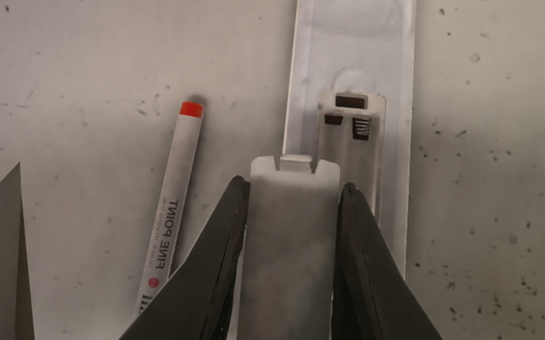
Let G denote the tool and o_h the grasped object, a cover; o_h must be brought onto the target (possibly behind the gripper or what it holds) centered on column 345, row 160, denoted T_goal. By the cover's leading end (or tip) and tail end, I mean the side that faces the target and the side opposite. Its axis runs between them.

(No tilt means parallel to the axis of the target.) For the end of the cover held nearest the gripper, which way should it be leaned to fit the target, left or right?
left
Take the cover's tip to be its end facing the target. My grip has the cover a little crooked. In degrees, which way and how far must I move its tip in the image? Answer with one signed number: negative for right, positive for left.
-4°
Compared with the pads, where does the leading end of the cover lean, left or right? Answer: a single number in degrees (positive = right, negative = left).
-1
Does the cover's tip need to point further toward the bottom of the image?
Yes
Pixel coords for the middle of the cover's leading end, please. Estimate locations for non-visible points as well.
[294, 161]
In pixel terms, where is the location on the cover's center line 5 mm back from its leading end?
[295, 162]
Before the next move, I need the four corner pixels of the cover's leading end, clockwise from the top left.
[280, 156], [309, 158], [308, 166], [279, 164]
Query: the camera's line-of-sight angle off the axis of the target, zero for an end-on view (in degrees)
7°
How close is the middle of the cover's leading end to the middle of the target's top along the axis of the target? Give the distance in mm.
Unclear from nearly end-on: probably 15 to 30 mm. A look from the side would settle it.
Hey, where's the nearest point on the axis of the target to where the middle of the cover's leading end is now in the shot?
[355, 160]
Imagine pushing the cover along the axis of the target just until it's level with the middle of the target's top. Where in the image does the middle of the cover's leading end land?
[294, 160]
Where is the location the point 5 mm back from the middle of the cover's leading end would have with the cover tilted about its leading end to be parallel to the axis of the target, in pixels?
[294, 161]
